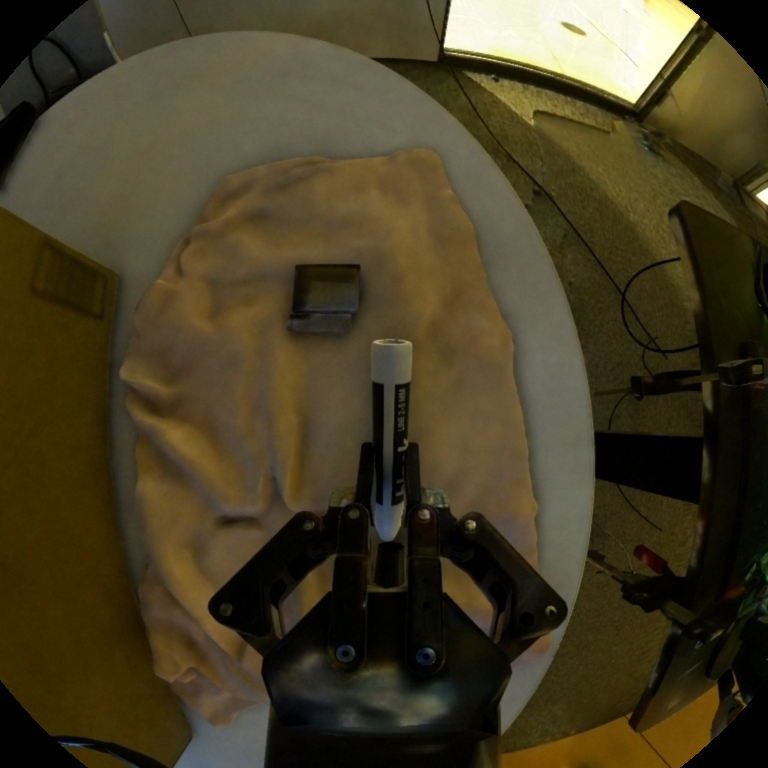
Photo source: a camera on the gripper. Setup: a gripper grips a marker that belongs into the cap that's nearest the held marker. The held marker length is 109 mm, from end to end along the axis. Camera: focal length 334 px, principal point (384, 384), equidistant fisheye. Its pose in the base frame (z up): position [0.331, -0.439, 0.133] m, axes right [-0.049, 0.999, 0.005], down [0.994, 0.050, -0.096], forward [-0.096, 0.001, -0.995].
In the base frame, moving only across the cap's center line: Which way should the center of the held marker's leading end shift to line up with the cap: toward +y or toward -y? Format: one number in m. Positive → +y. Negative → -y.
+0.002
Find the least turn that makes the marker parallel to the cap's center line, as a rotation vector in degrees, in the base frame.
[0, -22, -2]
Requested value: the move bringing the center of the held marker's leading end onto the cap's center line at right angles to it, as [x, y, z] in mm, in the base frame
[0.0, 2.3, 0.3]
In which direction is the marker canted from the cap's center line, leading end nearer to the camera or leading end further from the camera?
Further
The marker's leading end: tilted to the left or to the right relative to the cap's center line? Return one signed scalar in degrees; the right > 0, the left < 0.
+1
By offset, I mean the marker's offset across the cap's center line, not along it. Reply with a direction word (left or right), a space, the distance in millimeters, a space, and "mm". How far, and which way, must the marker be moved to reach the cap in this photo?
right 2 mm
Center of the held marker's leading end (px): (387, 536)
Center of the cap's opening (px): (391, 546)
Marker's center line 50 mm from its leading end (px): (389, 461)
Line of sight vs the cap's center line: 68°
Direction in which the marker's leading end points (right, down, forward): [-0.01, 0.96, 0.27]
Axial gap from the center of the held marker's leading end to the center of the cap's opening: 0.006 m
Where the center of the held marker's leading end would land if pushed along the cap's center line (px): (387, 546)
